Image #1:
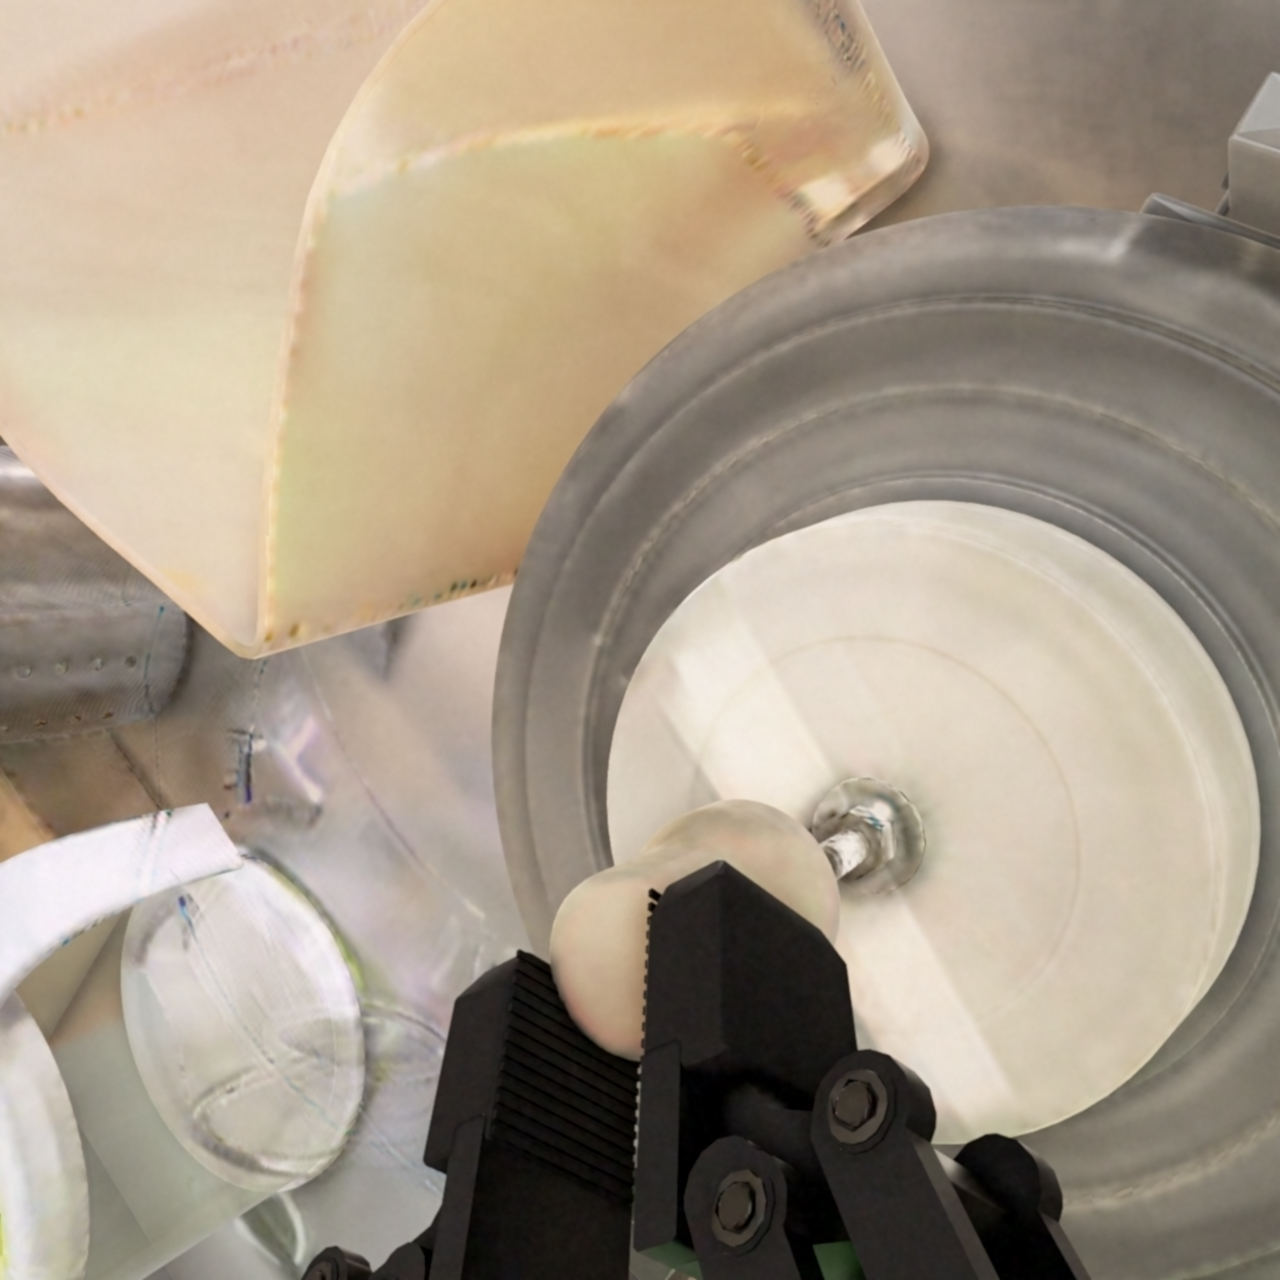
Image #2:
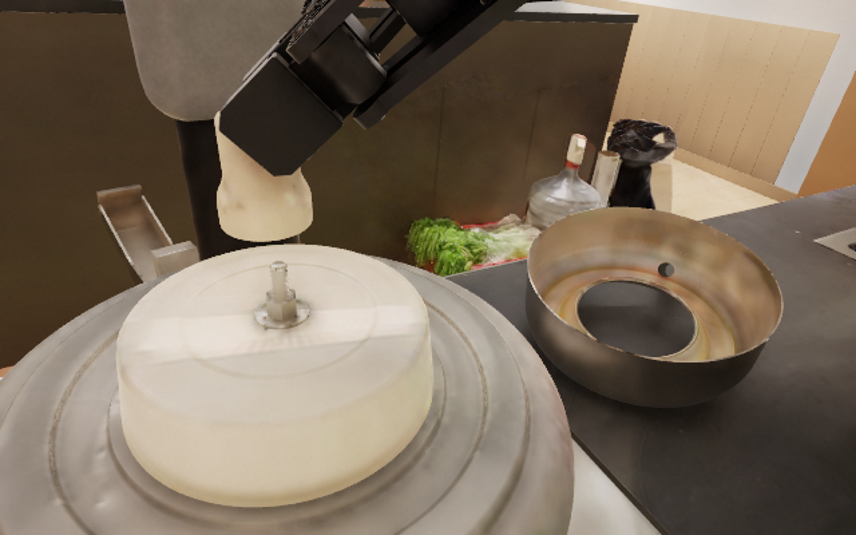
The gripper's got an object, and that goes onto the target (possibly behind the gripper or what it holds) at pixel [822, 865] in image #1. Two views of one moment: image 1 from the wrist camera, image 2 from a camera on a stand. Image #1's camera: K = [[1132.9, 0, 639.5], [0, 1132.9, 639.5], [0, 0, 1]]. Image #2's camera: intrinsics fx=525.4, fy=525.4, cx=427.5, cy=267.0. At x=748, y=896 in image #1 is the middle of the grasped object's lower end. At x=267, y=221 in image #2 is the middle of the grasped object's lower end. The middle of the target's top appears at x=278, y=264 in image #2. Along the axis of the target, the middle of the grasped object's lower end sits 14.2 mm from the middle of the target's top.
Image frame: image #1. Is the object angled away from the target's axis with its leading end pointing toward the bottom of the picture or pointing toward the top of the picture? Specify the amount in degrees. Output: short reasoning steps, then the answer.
Leading end at x=748, y=896
20 mm back along its center line: x=659, y=948
If it were straight, that would be at x=660, y=951
The difference has a component of 3.4 px toward the top of the picture
At about 10.11 px/mm, that's 3.4 / 10.11 = 0.3 mm
Its rear end leans asin(0.3 / 20) = 1° that way, so its leading end points toward the bottom of the picture
Final answer: down, 1 degree

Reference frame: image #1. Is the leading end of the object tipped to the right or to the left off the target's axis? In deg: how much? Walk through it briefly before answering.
Leading end at x=748, y=896
20 mm back along its center line: x=659, y=948
If it were straight, that would be at x=660, y=951
The difference has a component of 0.3 px to the left
At about 9.23 px/mm, that's 0.3 / 9.23 = 0.0 mm
Its rear end leans asin(0.0 / 20) = 0° that way
Final answer: 0 degrees
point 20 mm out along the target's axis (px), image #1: x=752, y=912
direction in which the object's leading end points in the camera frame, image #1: [0.51, -0.06, 0.86]
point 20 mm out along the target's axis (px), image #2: x=272, y=195
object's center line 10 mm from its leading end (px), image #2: x=263, y=183
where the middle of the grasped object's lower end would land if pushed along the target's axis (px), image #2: x=272, y=270
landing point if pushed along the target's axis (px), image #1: x=798, y=865

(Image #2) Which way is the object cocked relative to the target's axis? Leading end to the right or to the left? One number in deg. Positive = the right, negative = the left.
1
